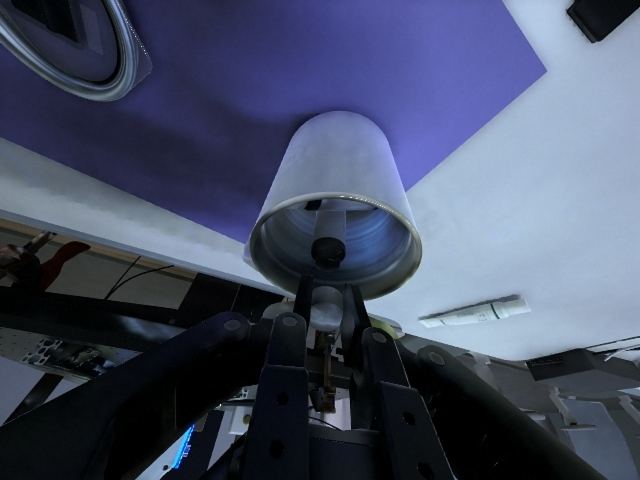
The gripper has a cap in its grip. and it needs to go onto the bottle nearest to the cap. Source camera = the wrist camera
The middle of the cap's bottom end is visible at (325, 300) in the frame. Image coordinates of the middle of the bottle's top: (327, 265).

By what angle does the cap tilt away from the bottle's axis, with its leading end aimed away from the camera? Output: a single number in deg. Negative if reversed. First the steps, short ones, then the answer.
If it were straight, the cap would be seen about 62° from end-on
It's seen about 41° from end-on
Its back end leans 62 - 41 = 21° towards the camera, so its leading end points away from the camera
Answer: 21
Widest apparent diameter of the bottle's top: 24 px
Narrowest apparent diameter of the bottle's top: 15 px
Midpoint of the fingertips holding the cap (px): (326, 295)
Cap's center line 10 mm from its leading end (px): (325, 313)
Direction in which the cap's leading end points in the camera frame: [0.04, -0.43, 0.90]
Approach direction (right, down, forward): [0.08, -0.72, 0.68]
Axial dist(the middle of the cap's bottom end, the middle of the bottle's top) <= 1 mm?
No
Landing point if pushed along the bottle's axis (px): (327, 266)
